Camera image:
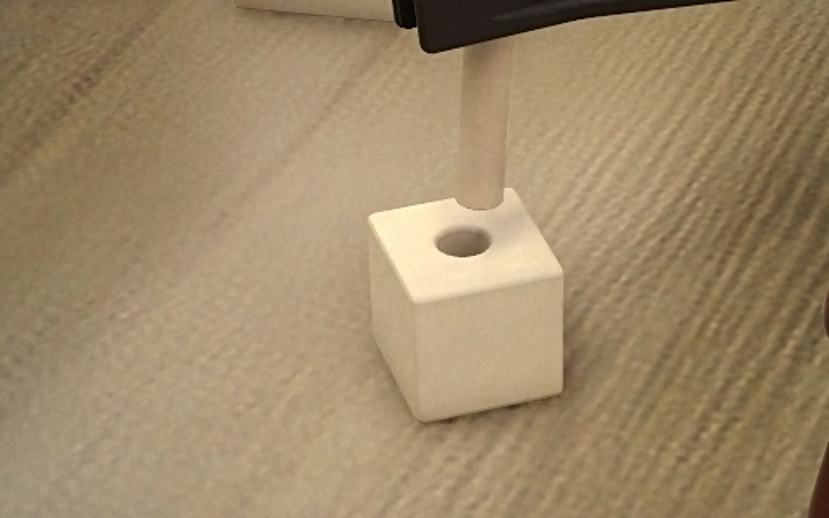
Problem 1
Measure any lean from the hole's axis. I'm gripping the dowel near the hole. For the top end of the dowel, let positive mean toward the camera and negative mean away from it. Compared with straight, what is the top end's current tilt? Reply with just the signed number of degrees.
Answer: -2
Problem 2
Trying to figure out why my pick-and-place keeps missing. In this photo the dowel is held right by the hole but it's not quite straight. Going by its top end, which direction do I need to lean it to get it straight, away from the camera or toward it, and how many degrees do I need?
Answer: Toward the camera, 2°
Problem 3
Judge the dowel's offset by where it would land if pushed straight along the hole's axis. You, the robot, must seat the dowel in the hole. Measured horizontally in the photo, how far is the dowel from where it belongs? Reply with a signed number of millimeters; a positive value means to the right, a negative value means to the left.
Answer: +3.0 mm
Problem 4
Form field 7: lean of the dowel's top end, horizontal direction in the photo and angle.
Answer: Right, 4°
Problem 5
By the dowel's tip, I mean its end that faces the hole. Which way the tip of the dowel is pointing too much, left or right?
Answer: It points too much to the left.
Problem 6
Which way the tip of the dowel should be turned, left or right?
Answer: It should be turned to the right.
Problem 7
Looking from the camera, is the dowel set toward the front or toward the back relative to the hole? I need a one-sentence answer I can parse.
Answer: It is set toward the front.
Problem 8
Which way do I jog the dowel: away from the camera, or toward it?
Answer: away
